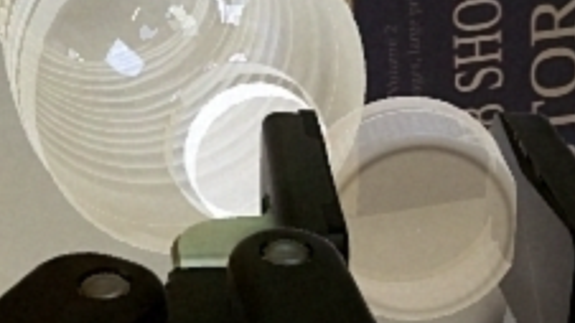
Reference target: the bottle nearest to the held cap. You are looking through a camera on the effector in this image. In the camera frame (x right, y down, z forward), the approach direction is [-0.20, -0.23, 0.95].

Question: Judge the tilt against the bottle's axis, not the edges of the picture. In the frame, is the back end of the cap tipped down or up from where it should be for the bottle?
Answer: down
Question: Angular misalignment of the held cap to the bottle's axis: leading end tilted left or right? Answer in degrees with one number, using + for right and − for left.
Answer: 12.3
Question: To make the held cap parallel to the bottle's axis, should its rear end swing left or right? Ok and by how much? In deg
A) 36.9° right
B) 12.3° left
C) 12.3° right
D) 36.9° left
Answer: C
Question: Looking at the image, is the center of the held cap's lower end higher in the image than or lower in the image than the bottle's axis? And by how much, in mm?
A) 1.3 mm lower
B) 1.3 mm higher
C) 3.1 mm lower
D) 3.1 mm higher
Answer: D
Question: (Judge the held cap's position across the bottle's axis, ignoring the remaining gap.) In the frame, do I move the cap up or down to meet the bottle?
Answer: down
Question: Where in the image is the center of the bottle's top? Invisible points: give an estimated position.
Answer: (263, 163)
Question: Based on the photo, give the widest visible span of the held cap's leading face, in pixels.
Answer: 209 px
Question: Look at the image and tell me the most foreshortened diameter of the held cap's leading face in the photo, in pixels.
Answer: 185 px
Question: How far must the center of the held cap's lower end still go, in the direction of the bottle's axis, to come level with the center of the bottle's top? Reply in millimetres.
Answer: 23.0 mm
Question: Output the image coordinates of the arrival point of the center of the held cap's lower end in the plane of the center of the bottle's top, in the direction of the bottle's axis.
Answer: (343, 139)
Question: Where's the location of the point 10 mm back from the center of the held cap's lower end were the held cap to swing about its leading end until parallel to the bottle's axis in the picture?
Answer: (433, 219)
